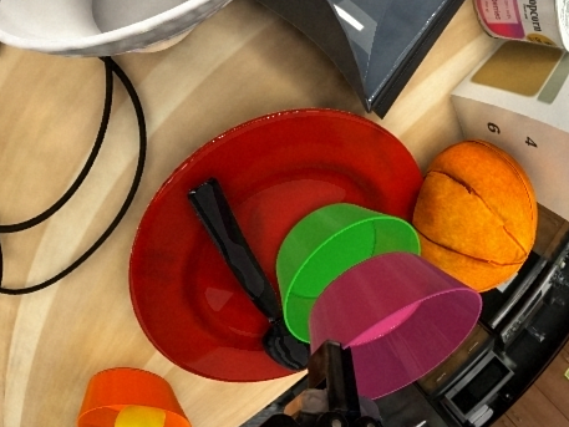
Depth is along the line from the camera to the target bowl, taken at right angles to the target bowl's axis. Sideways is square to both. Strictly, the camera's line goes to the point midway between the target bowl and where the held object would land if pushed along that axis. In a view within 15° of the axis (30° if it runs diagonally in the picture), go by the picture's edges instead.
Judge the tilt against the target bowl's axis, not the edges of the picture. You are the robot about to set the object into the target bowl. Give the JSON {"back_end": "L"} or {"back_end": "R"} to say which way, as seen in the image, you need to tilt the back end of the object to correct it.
{"back_end": "R"}

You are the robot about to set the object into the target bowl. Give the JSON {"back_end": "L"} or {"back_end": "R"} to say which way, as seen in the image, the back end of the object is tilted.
{"back_end": "L"}
